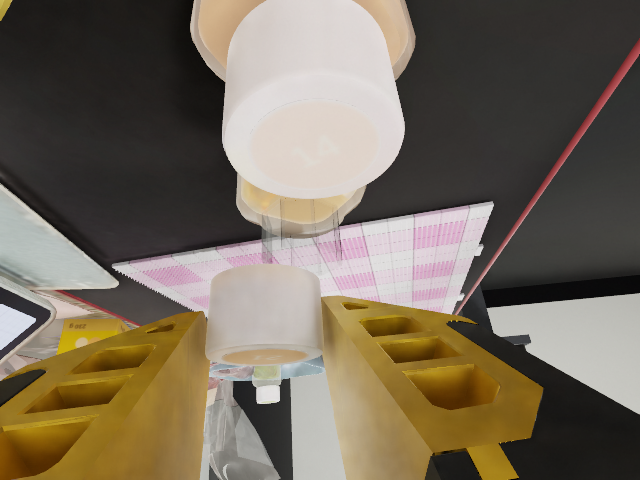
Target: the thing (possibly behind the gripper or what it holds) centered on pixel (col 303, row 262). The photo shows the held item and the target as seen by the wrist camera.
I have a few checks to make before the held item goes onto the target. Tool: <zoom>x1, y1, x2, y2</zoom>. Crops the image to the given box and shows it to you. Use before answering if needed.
<zoom>100, 100, 400, 400</zoom>
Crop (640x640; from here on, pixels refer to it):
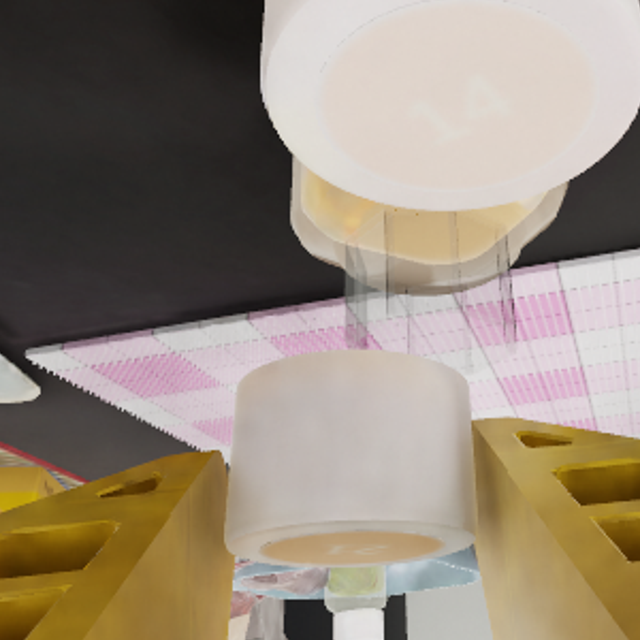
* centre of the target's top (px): (433, 347)
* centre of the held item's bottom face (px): (355, 392)
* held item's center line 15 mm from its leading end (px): (354, 515)
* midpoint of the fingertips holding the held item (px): (354, 480)
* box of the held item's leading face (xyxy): [236, 346, 469, 428]
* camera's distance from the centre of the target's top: 10.2 cm
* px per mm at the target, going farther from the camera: 3.1
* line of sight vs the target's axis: 66°
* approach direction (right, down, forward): [-0.07, -0.89, 0.46]
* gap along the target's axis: 6.2 mm
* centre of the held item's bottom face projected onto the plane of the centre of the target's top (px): (355, 347)
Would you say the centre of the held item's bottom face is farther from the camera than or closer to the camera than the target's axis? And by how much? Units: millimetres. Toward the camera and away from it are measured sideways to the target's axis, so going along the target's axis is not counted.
closer, 0.9 mm
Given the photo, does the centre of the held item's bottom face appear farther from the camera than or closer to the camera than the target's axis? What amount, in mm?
closer, 0.9 mm
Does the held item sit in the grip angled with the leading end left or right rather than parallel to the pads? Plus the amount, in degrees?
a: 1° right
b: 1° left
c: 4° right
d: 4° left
c
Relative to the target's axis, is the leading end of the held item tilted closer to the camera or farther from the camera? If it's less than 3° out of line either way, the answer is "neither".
neither
